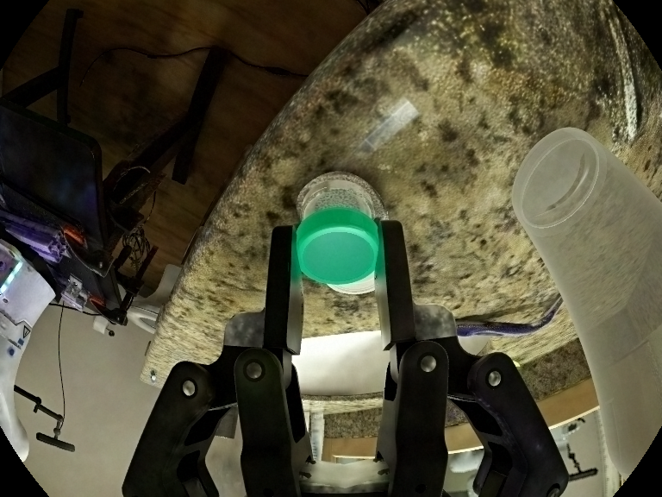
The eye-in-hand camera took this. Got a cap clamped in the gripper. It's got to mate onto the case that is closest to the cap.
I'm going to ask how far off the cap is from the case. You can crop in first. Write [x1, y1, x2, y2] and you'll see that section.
[250, 170, 380, 300]
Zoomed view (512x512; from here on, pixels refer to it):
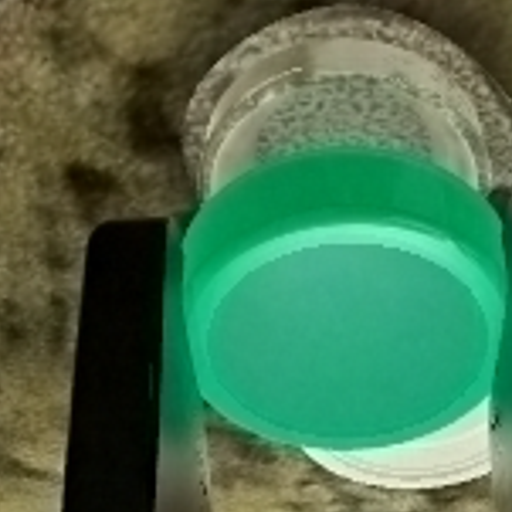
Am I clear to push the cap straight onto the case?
No. Swing the cap's back end 3° away from the camera, pivoting on its leading end. Move the cap 4.1 mm towards the camera. Then guide it straight on.
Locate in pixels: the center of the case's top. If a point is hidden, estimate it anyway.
(345, 192)
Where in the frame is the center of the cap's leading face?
(346, 282)
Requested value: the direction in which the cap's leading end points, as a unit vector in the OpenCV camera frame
[0.00, -0.70, 0.71]
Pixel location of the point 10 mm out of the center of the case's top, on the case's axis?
(345, 267)
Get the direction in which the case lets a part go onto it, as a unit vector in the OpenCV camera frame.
[0.01, -0.74, 0.67]
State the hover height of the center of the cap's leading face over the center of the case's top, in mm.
7.9 mm
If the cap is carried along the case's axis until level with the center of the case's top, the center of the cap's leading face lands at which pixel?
(345, 224)
